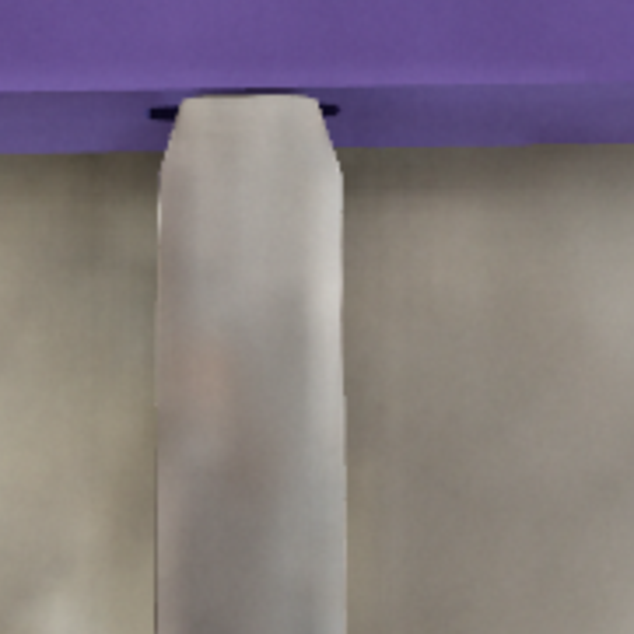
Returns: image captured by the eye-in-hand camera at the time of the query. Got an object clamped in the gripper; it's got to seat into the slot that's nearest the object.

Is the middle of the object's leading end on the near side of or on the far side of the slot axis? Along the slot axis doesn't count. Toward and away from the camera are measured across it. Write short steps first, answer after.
Leading end at (249, 96), slot at (241, 112)
Gap along the axis ≈ 0.6 mm
Pushed straight in, it lands at (249, 86)
Its miss has a component of 26.1 px to the near side
Scale that way ≈ 7.04 px/mm
Offset = 26.1 / 7.04 = 3.7 mm
Answer: near side
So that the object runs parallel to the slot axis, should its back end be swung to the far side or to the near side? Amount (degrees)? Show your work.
If it were straight, the object would be seen about 68° from end-on
It's seen about 83° from end-on
Its back end leans 83 - 68 = 15° to the far side, so its leading end points to the near side
Answer: 15 degrees to the near side
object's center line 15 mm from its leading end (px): (249, 364)
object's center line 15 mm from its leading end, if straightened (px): (251, 356)
